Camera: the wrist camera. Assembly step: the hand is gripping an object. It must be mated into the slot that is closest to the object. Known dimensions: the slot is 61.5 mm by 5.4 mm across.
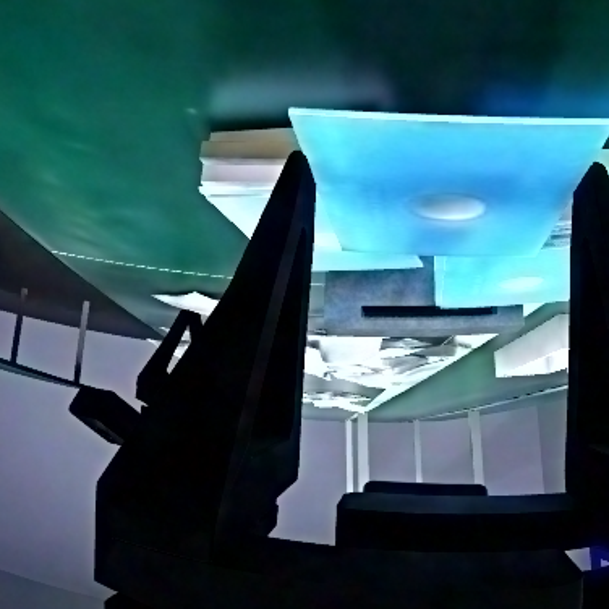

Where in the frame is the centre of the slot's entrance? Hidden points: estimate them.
[429, 311]
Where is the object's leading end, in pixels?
[439, 254]
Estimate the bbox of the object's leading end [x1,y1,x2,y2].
[342, 248, 535, 257]
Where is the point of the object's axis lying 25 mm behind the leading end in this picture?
[441, 228]
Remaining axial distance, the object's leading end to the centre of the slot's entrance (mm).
Can't tell exactly when looking along the axis: roughly 96 to 125 mm. A side view would help.
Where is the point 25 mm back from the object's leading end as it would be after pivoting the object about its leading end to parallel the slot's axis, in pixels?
[445, 227]
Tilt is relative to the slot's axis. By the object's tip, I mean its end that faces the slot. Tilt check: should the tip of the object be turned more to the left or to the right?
left
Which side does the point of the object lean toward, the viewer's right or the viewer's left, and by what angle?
The viewer's right, 2°
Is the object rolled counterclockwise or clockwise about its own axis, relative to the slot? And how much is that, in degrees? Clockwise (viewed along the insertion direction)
4° clockwise
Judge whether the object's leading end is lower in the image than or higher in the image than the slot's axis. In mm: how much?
2.9 mm lower
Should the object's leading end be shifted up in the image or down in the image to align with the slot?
up
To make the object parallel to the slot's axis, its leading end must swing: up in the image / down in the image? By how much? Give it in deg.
1° down
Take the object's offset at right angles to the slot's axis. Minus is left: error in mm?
-2.0 mm
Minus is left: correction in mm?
2.0 mm
